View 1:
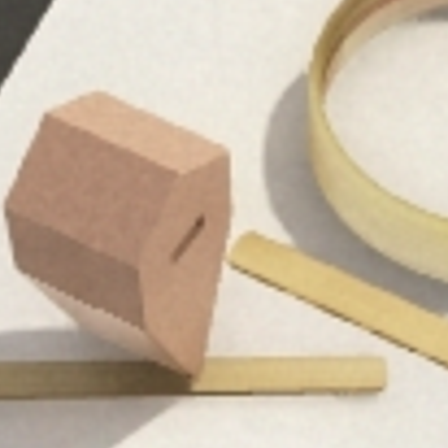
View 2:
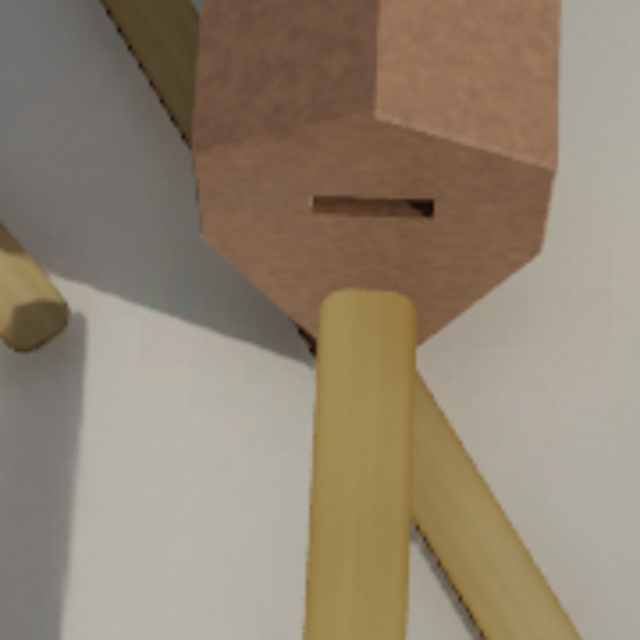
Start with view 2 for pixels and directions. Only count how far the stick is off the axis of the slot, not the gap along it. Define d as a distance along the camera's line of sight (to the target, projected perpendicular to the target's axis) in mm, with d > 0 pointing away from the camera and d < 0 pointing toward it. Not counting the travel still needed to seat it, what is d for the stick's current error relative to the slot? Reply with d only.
-5.3
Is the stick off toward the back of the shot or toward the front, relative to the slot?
Toward the front
